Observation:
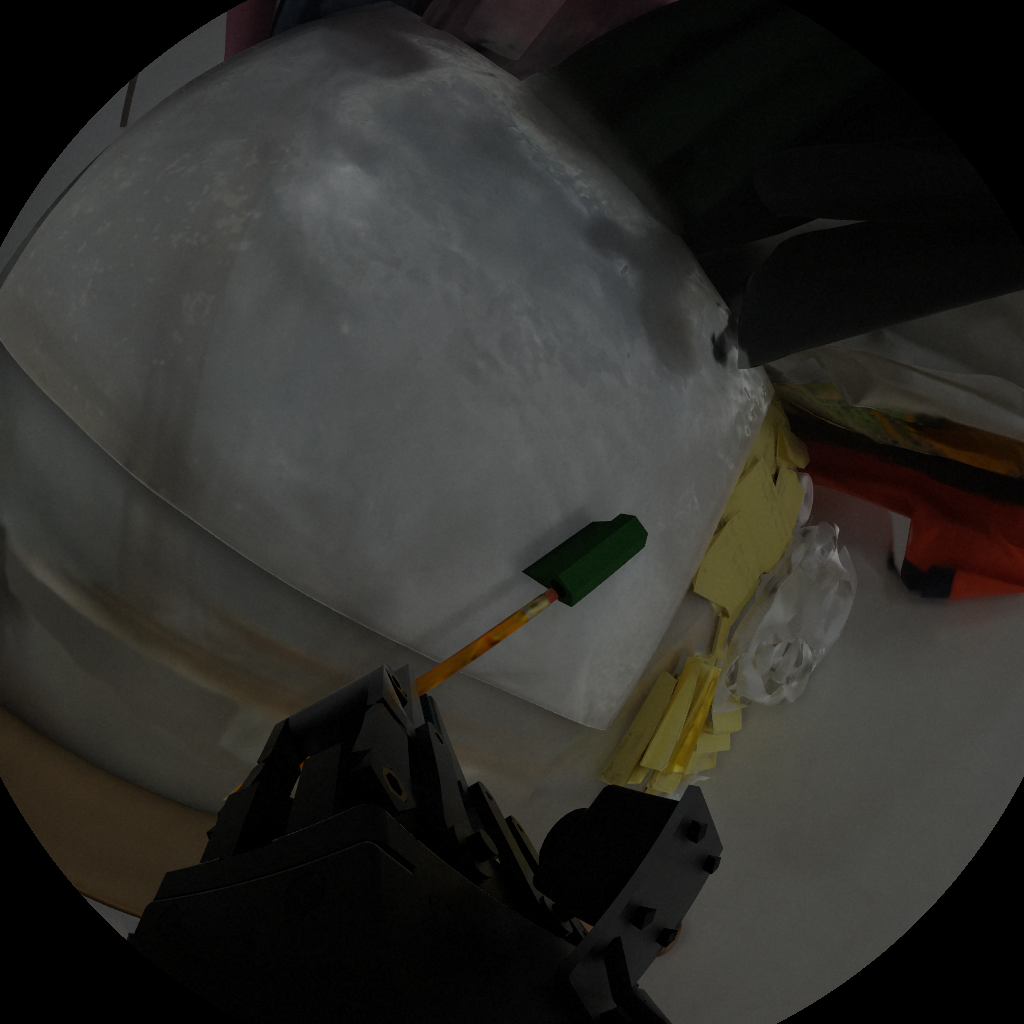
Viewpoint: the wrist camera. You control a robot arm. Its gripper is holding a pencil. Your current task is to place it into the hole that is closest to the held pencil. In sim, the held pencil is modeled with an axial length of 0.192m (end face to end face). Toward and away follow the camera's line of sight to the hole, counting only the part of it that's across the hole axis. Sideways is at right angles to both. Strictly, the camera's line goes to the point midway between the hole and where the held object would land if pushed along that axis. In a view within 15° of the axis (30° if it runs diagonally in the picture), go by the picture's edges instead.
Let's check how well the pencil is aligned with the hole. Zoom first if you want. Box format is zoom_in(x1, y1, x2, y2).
zoom_in(490, 550, 590, 650)
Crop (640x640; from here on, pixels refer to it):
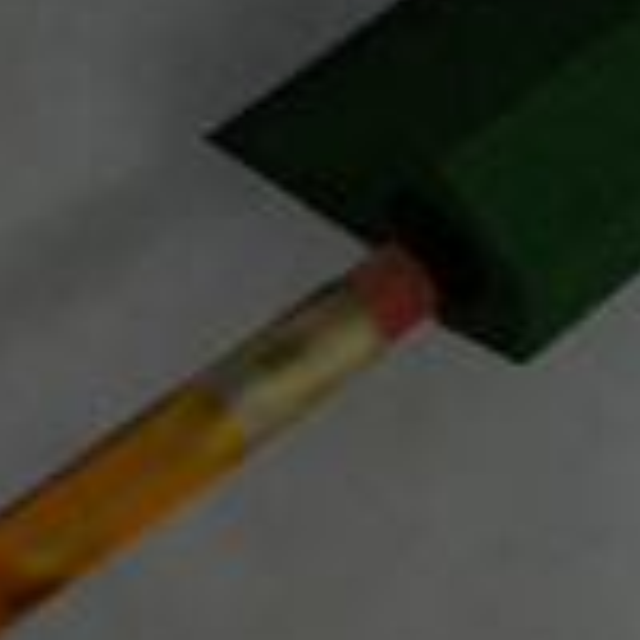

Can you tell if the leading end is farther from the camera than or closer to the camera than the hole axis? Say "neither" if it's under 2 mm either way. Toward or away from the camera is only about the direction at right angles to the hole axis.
Farther

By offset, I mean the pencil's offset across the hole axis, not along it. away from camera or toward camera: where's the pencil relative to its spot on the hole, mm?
away from camera, 6.1 mm

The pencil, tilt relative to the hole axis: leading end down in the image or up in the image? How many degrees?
0°

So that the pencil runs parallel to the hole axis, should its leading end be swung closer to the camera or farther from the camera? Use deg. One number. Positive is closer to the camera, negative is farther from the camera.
1

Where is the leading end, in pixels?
[415, 272]

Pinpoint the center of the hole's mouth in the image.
[436, 247]

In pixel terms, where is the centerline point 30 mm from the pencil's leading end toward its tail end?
[95, 504]

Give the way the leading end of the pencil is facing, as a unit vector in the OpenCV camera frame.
[0.79, -0.48, 0.39]

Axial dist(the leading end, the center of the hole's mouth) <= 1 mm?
Yes

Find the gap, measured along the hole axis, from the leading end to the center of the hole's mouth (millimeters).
0.2 mm

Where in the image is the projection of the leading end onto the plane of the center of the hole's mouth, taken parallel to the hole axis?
[417, 271]
